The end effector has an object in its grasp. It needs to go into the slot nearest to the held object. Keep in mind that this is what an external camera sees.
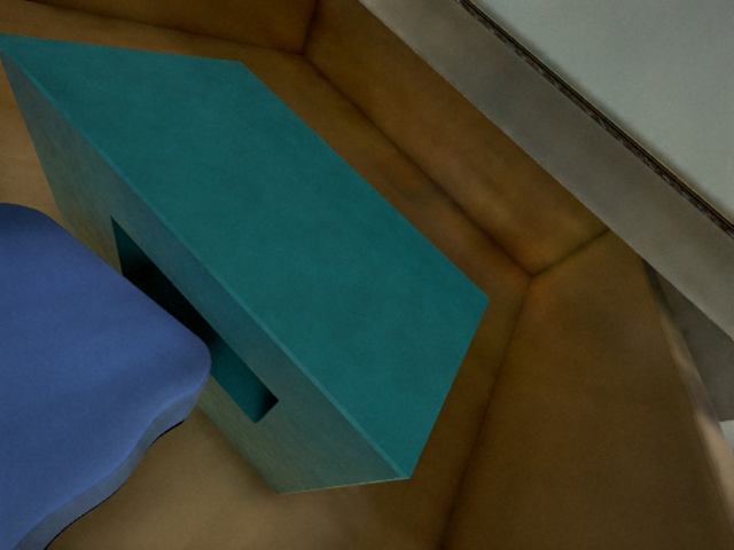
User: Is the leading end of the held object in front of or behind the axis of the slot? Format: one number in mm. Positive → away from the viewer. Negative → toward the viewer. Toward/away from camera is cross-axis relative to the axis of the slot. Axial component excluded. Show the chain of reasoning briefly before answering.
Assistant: Leading end at [127, 305], slot at [188, 328]
Gap along the axis ≈ 6.4 mm
Pushed straight in, it lands at [158, 291]
Its miss has a component of 4.2 px away from the viewer
Scale that way ≈ 1.25 px/mm
Offset = 4.2 / 1.25 = 3.4 mm
=> +3.4
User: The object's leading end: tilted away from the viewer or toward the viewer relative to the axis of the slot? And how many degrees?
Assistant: 9° away
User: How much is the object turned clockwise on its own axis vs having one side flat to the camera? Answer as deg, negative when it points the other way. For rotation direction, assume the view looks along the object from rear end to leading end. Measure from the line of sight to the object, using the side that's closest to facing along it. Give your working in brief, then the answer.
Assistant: Across its leading end, its midline runs from [47, 240] to [206, 368]
Square to the camera, that would run from [48, 213] to [191, 379]
So it's rolled about 27° anticlockwise
=> -27
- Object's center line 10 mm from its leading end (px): [73, 333]
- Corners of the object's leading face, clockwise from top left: [38, 202], [216, 346], [198, 387], [54, 271]
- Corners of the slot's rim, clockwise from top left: [109, 213], [279, 401], [255, 425], [122, 275]
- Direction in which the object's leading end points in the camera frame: [0.37, -0.47, 0.80]
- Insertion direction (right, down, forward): [0.53, -0.44, 0.72]
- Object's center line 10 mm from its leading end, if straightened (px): [69, 331]
